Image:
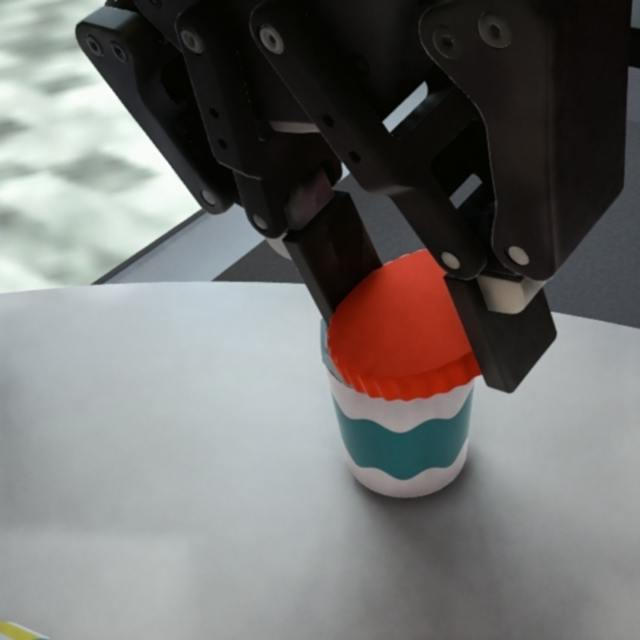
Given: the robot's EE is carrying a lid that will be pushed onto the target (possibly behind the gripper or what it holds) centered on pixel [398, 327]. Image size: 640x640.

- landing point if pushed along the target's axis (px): (429, 364)
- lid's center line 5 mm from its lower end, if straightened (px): (427, 314)
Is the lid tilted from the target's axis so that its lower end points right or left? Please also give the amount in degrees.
right, 16.7°
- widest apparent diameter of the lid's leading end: 200 px
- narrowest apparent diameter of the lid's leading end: 124 px
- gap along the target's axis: 12.3 mm
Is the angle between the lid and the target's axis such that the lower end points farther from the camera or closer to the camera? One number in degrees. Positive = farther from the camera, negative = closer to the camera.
-0.1
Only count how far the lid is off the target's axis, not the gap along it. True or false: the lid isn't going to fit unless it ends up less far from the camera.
False
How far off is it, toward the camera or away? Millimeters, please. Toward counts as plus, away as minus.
+16.4 mm
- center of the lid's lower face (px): (428, 329)
